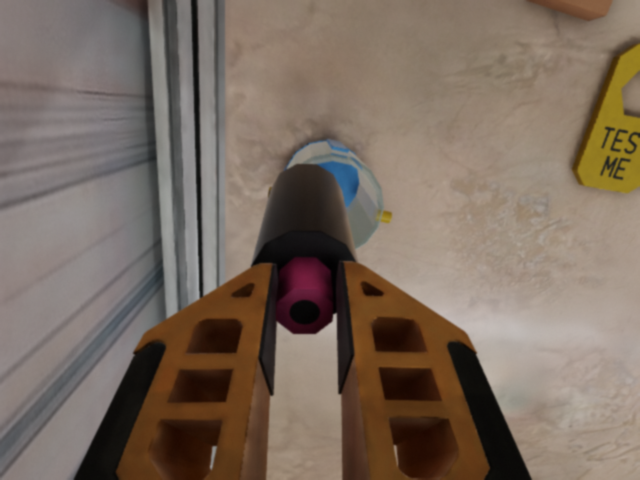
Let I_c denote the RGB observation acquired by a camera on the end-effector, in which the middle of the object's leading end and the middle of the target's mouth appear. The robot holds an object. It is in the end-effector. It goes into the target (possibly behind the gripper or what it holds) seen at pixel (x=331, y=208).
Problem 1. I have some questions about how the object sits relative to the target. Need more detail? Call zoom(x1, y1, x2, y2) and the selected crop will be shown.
zoom(110, 40, 460, 390)
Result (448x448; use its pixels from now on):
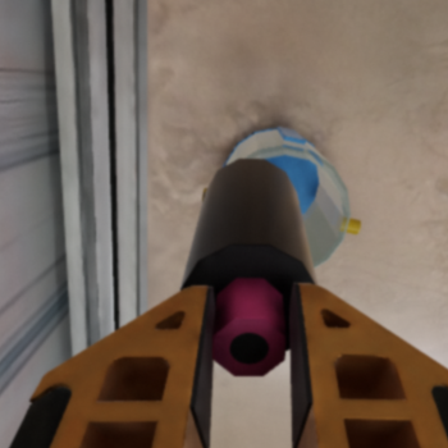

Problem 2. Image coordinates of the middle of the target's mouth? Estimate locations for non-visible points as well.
(283, 216)

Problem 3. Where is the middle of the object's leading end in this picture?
(251, 202)

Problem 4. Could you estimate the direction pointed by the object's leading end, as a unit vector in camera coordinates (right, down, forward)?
[-0.03, -0.45, 0.89]

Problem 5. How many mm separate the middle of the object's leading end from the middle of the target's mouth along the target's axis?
Can't tell exactly from nearly end-on: about 0 to 12 mm. A side view would help.

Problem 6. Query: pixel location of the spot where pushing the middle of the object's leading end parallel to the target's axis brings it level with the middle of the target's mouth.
(251, 196)

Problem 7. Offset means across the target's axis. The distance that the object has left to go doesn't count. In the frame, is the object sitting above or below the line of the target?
Above

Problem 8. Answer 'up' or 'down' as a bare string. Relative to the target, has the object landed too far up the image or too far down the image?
up

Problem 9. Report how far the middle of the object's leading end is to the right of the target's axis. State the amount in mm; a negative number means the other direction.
-12.1

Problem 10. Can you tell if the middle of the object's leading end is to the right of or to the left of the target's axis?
Left

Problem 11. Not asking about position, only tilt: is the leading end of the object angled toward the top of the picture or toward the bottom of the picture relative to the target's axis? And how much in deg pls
8 degrees up

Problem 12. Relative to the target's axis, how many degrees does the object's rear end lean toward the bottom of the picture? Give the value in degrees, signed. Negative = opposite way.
8
